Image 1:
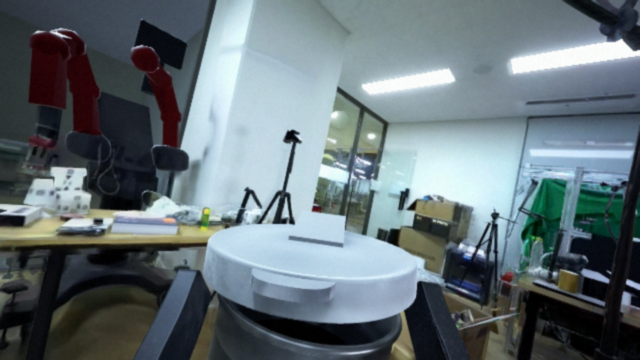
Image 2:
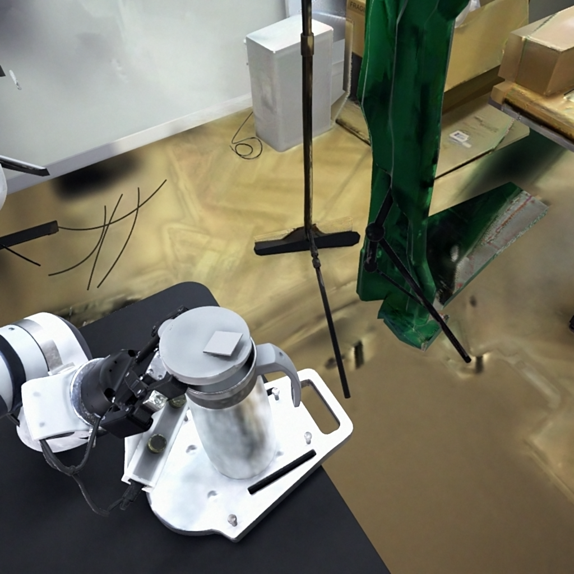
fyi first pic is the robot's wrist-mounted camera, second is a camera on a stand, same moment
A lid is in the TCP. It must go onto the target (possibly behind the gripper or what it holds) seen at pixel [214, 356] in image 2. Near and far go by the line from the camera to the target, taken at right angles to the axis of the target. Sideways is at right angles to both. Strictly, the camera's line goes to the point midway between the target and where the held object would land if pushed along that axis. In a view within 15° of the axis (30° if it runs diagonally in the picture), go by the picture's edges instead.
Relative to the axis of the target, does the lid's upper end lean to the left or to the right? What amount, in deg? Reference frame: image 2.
3 deg right
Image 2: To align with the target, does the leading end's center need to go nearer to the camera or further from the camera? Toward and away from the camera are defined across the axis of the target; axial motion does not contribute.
Nearer
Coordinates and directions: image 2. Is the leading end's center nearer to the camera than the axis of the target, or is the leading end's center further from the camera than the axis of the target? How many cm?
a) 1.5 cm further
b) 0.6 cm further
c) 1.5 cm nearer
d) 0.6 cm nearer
b
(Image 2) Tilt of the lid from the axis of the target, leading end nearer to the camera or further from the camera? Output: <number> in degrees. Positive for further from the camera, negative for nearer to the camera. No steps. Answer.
-4
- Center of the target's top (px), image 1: (310, 287)
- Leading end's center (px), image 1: (311, 270)
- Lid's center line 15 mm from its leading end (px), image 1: (315, 236)
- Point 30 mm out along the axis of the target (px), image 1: (323, 224)
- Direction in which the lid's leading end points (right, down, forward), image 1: [-0.12, 0.99, -0.04]
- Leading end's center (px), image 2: (206, 347)
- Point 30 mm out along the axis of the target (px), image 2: (209, 339)
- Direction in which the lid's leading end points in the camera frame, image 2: [0.02, 0.70, 0.72]
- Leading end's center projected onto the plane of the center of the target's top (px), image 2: (208, 353)
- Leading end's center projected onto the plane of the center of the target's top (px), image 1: (306, 293)
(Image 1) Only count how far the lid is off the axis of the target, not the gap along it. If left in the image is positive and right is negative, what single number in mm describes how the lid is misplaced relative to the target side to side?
+2 mm
